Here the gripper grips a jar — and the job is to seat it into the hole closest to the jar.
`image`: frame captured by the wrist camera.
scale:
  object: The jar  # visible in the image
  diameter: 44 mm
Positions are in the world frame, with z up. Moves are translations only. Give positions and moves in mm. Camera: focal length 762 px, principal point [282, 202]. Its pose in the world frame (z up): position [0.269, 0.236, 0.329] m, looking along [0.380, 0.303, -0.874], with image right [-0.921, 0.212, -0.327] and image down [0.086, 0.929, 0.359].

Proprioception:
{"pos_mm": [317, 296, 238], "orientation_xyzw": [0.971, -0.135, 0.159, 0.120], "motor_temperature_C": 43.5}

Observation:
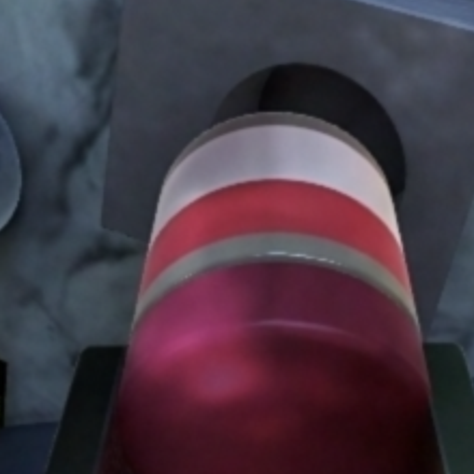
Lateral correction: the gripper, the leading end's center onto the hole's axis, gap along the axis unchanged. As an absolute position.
[319, 296, 238]

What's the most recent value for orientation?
[0.971, -0.135, 0.159, 0.120]
